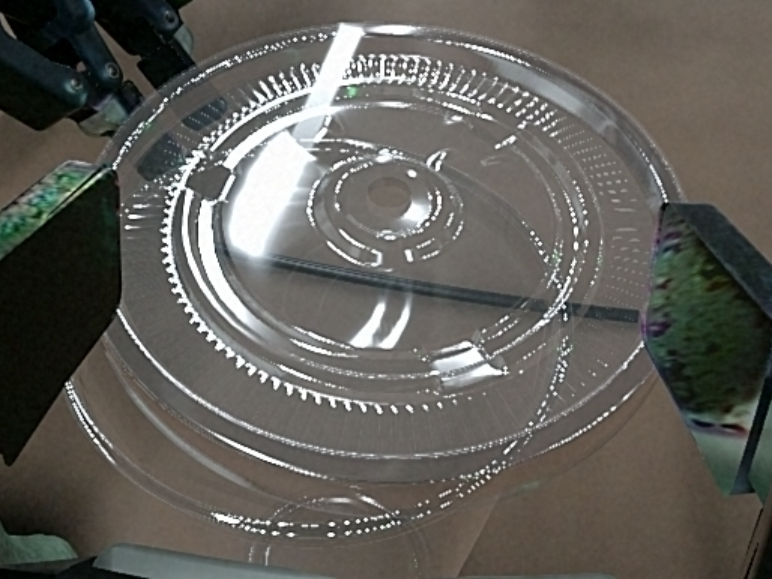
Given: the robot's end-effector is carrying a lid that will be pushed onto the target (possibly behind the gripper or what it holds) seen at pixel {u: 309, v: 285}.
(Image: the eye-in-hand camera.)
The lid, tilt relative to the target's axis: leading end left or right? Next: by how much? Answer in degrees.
0°
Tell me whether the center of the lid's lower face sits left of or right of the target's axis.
Right
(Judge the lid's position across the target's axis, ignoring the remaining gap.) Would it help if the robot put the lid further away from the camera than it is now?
Yes
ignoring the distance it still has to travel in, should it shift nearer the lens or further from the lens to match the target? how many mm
further from the lens, 2.8 mm
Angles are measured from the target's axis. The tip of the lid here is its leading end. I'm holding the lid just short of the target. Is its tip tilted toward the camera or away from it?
Away from the camera.
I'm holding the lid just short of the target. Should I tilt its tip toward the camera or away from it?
Toward the camera.
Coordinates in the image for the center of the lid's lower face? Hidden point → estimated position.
(387, 238)
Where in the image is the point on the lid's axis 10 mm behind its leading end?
(388, 197)
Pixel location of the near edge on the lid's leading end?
(411, 518)
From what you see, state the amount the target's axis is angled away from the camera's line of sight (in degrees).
42°
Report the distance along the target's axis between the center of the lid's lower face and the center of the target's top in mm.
15.0 mm
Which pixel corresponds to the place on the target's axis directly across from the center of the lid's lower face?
(304, 227)
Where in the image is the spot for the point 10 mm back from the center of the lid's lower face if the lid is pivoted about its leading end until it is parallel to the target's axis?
(388, 194)
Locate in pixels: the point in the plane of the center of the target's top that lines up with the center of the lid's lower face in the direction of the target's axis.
(386, 295)
